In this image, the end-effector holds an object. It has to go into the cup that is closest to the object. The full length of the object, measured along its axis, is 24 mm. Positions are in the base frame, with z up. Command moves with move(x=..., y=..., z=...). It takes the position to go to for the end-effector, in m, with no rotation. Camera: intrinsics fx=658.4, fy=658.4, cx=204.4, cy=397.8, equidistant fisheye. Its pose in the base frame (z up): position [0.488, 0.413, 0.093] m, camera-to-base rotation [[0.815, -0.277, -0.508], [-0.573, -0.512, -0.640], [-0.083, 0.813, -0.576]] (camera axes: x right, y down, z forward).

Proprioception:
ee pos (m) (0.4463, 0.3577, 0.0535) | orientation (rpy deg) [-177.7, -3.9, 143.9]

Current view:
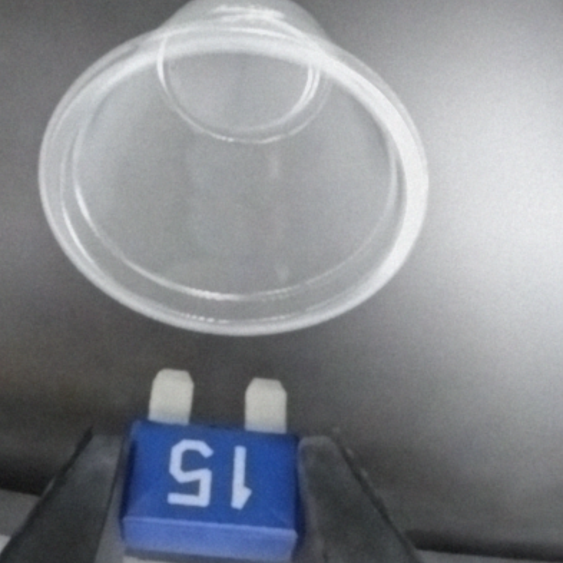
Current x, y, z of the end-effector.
(0.4463, 0.3577, 0.0535)
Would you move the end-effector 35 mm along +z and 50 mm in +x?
move(x=0.4963, y=0.3577, z=0.0885)
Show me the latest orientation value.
[-177.7, -3.9, 143.9]
